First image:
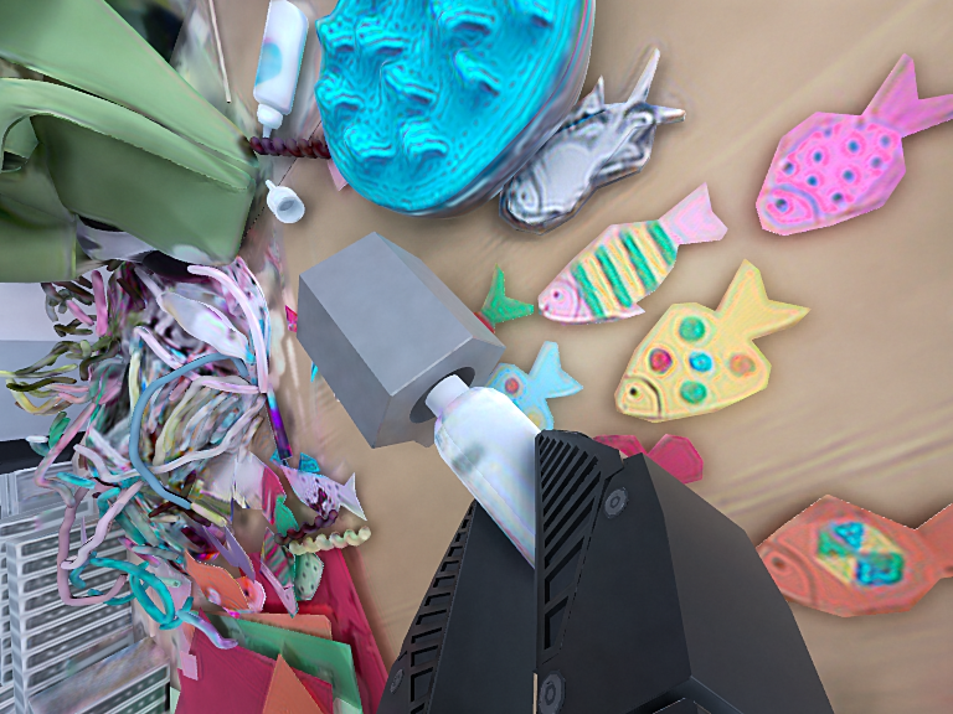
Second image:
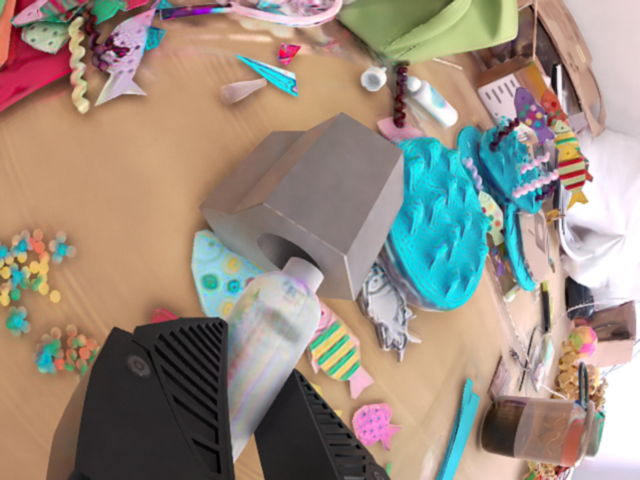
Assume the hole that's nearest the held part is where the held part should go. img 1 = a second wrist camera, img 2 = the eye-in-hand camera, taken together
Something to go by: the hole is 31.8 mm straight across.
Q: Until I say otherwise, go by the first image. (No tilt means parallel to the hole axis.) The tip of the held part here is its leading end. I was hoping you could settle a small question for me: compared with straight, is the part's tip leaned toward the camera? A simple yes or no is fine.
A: Yes
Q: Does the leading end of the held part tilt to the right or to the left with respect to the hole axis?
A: Left
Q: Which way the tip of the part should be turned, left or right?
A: It should be turned to the right.
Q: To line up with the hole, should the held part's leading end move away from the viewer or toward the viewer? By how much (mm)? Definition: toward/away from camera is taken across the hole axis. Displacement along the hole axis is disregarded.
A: Away, 10 mm
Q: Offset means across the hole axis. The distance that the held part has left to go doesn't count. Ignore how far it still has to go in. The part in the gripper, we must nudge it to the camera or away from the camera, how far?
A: Away from the camera, 10 mm.
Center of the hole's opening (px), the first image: (443, 395)
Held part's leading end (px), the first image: (442, 390)
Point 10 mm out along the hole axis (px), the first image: (459, 414)
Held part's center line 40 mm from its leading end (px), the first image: (518, 474)
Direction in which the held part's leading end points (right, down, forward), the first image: [-0.66, -0.67, 0.33]
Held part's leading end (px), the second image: (306, 269)
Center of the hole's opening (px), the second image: (288, 259)
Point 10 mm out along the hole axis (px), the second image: (275, 278)
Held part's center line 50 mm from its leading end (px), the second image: (237, 377)
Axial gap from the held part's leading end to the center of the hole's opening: 2 mm
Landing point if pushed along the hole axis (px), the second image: (308, 266)
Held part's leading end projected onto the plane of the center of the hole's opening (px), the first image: (439, 387)
